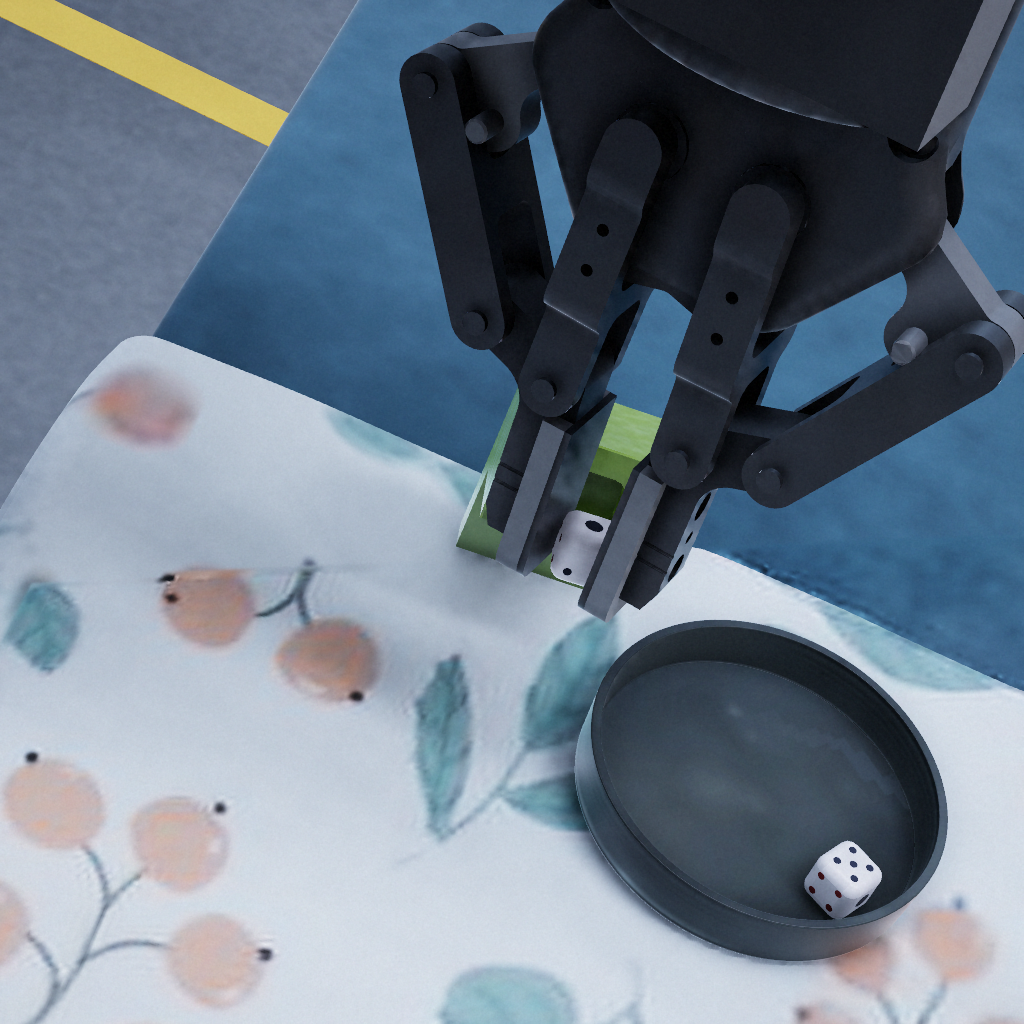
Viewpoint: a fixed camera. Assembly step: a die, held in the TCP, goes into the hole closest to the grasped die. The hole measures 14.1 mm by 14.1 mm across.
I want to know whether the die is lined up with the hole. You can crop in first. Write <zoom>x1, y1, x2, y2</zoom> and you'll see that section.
<zoom>450, 380, 670, 600</zoom>
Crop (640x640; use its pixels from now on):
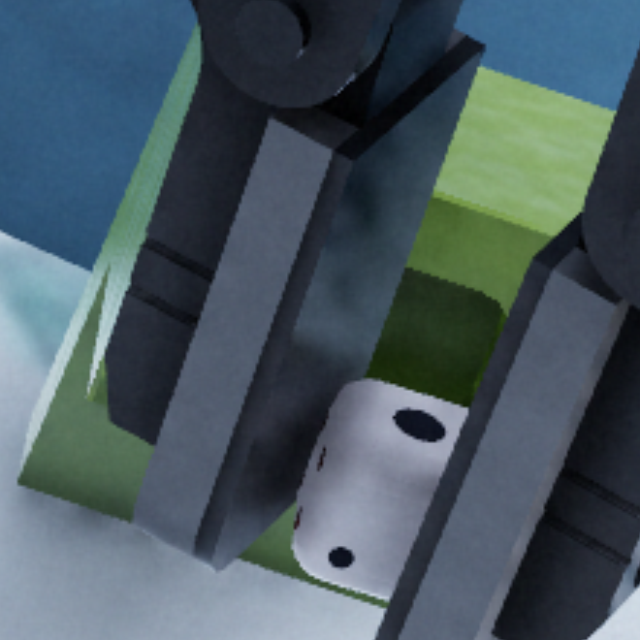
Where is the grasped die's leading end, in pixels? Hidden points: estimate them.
(395, 447)
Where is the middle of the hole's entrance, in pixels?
(399, 354)
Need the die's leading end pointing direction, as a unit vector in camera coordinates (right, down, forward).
[0.06, -0.52, 0.85]
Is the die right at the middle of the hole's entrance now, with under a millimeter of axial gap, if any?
no
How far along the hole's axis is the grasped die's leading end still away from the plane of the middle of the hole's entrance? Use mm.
21 mm
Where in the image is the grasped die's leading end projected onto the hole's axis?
(388, 477)
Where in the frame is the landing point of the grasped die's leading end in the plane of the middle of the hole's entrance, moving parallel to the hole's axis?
(406, 325)
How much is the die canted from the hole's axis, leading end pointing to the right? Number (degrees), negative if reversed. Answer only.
-1
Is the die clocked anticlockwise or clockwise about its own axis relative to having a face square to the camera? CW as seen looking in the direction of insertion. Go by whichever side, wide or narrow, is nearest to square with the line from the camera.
clockwise
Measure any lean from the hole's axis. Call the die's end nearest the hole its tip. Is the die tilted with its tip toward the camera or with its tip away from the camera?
It's tilted 6° with its tip toward the camera.
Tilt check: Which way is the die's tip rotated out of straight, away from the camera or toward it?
The tip is rotated 6° toward the camera.
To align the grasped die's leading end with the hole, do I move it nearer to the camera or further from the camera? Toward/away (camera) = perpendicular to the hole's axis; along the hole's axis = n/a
further
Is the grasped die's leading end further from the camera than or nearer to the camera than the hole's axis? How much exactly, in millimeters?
2 mm nearer
